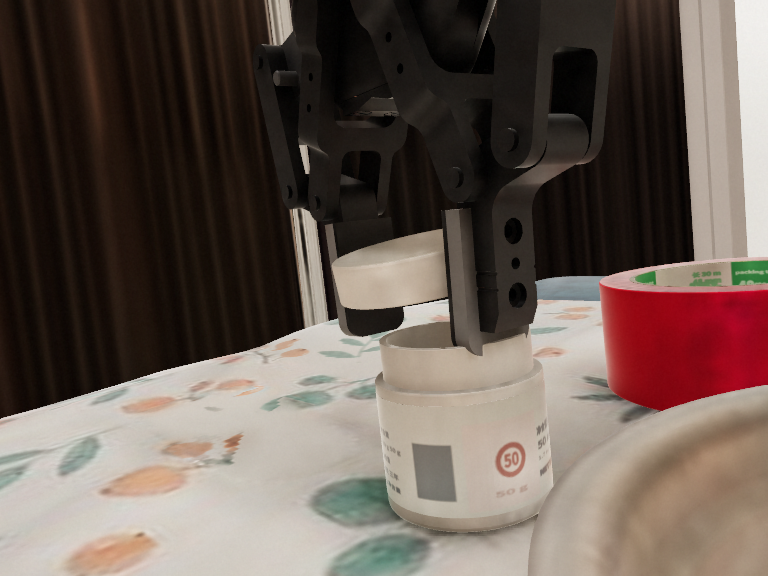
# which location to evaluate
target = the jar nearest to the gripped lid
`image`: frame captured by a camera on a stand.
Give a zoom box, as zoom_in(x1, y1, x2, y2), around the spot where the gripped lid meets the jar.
zoom_in(240, 140, 630, 530)
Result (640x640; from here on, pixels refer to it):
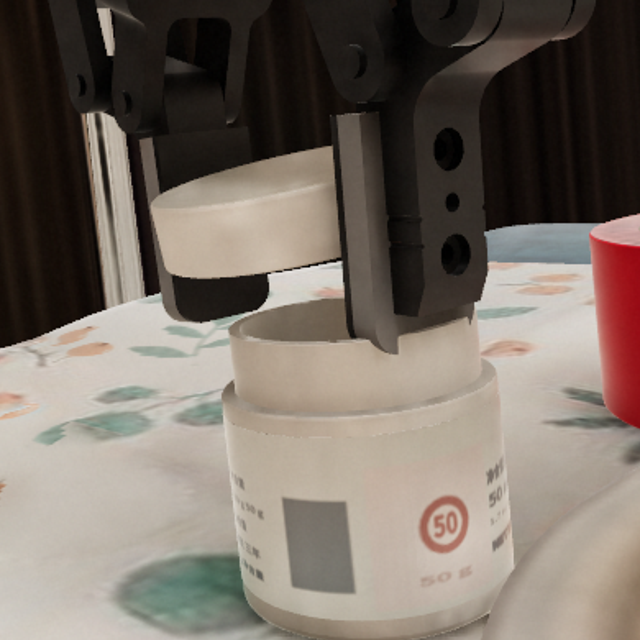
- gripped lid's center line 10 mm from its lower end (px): (290, 182)
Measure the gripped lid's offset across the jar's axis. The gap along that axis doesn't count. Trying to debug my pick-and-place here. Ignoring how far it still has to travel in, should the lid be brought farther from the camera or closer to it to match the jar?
Closer
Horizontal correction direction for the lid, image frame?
right
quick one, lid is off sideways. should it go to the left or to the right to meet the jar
to the right
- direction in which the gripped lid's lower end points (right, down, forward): [0.22, 0.96, 0.18]
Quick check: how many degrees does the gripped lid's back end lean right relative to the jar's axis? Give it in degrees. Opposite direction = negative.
-6
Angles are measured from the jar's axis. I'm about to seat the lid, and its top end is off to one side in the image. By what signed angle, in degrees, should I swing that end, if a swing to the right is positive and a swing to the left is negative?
6°
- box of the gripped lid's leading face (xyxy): [165, 198, 442, 278]
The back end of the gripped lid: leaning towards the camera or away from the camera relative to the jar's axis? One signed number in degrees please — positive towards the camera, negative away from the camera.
+5
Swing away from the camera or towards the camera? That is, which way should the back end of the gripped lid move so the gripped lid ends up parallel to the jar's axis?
away
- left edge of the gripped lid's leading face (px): (166, 264)
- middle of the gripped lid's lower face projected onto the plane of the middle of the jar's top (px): (310, 310)
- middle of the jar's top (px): (350, 315)
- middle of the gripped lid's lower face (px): (302, 235)
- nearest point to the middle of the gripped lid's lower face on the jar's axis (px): (342, 236)
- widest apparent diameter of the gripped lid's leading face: 284 px
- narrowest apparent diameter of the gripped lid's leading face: 54 px
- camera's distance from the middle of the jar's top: 18.5 cm
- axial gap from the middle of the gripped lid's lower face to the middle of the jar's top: 1.39 cm
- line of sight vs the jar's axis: 79°
